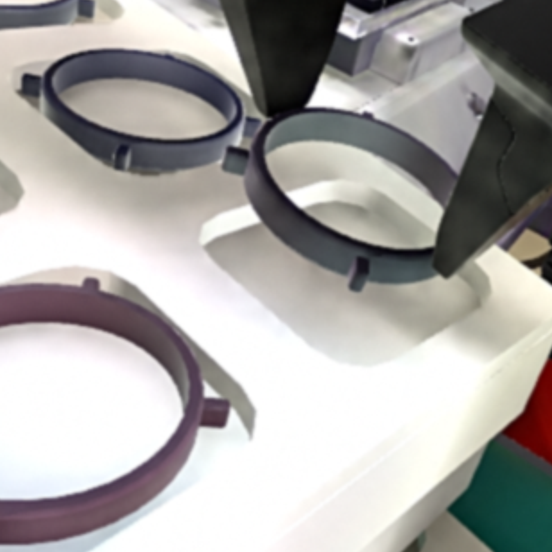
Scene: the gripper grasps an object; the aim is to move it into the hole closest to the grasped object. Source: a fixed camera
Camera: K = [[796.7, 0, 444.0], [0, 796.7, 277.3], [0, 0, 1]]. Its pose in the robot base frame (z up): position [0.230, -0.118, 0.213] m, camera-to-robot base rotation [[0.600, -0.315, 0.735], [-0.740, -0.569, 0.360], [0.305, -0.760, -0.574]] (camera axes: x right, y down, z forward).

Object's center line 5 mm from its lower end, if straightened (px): (362, 184)
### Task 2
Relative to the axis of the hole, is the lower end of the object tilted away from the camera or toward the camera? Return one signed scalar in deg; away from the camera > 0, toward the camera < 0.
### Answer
+3
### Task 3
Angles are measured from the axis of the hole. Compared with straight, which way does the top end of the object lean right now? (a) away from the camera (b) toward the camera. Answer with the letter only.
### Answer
b
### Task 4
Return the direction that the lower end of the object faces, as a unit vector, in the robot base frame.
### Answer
[-0.01, 0.11, -0.99]
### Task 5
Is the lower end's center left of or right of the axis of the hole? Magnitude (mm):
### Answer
Left, 2.5 mm
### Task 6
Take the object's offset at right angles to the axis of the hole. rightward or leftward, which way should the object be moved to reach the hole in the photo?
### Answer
rightward
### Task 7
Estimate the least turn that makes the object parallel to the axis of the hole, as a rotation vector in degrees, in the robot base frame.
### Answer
[-6, -1, 0]
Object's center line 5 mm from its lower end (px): (364, 185)
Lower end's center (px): (356, 204)
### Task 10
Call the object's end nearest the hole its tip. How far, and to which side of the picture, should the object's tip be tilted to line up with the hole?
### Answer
5° to the right
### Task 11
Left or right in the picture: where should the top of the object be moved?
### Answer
Left
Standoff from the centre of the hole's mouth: 13.2 mm
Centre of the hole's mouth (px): (352, 260)
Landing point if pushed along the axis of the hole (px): (341, 255)
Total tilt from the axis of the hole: 6°
